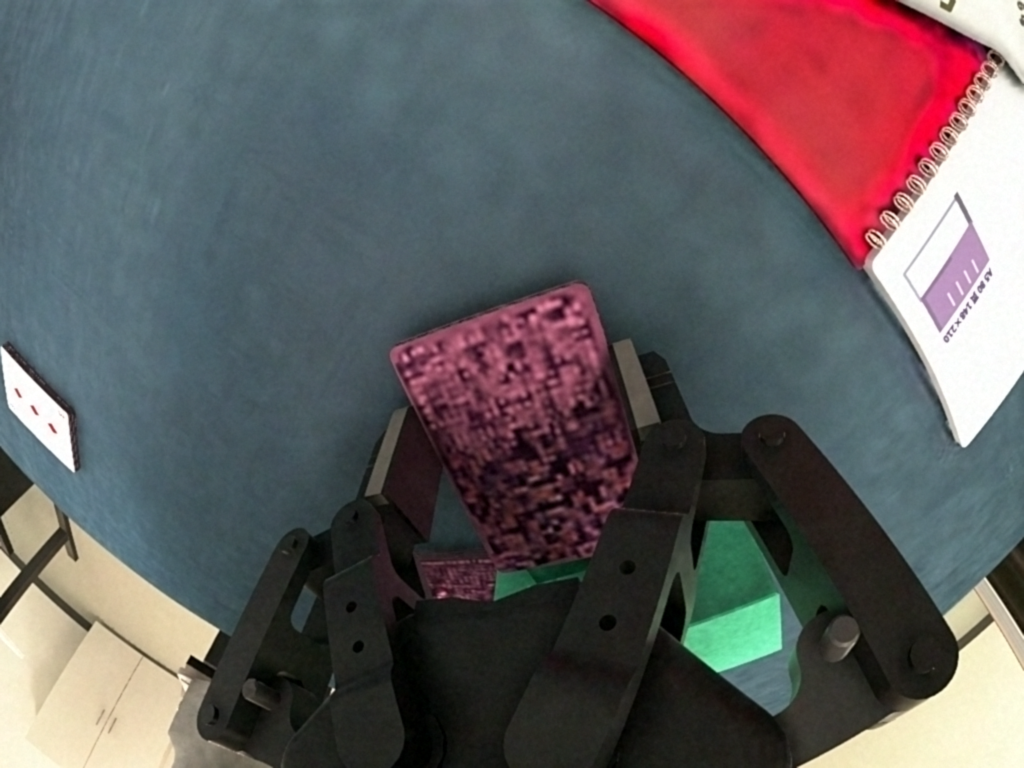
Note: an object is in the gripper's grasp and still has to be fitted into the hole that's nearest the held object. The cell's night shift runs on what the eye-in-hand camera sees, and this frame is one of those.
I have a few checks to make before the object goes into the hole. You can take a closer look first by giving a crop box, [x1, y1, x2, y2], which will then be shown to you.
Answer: [340, 240, 830, 730]
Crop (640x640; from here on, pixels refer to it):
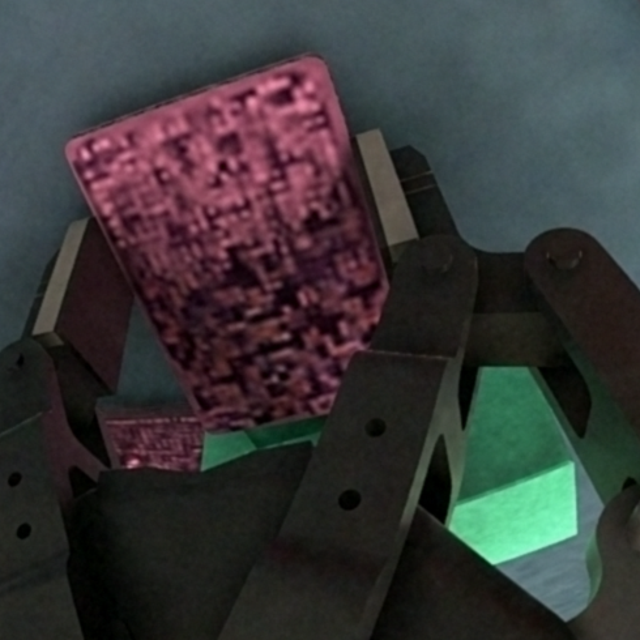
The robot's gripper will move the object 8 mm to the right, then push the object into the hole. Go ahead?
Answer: Not yet. Tilt the object's back end 7° to the left and 3° toward the viewer, pivoting on its leading end. Then make that move, and push it straight in.
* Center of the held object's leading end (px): (310, 410)
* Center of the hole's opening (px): (343, 412)
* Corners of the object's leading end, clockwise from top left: (212, 422), (414, 377), (417, 392), (209, 436)
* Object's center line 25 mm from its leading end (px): (283, 341)
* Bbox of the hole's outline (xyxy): [241, 364, 454, 453]
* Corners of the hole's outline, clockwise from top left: (242, 429), (447, 364), (454, 387), (241, 453)
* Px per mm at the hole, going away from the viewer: 2.6
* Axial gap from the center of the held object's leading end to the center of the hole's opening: 7 mm
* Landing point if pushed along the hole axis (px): (319, 425)
